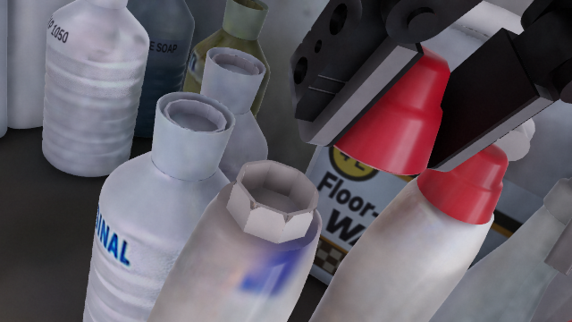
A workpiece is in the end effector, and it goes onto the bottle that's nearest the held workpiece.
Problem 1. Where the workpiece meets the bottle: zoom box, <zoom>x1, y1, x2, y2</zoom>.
<zoom>230, 0, 510, 280</zoom>
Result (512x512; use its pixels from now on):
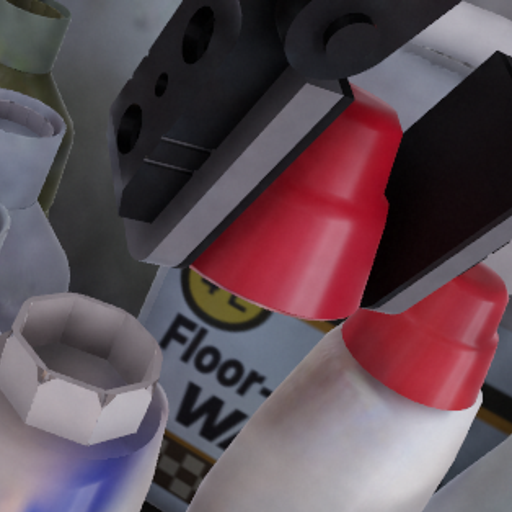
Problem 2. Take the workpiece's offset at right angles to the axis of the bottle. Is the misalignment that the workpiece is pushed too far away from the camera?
No
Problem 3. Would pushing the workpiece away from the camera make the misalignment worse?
No
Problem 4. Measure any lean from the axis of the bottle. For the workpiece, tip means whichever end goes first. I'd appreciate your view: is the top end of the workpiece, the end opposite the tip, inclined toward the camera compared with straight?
No
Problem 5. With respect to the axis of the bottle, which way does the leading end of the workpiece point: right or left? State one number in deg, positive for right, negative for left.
-1
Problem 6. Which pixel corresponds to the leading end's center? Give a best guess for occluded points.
[251, 256]
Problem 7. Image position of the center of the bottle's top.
[89, 339]
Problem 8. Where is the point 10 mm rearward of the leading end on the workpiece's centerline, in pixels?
[281, 200]
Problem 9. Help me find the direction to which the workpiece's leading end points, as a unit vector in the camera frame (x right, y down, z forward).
[-0.36, 0.82, 0.45]
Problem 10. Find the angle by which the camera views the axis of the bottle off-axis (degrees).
55
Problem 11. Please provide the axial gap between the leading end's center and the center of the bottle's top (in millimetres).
28
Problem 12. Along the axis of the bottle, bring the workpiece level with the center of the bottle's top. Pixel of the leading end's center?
[185, 389]
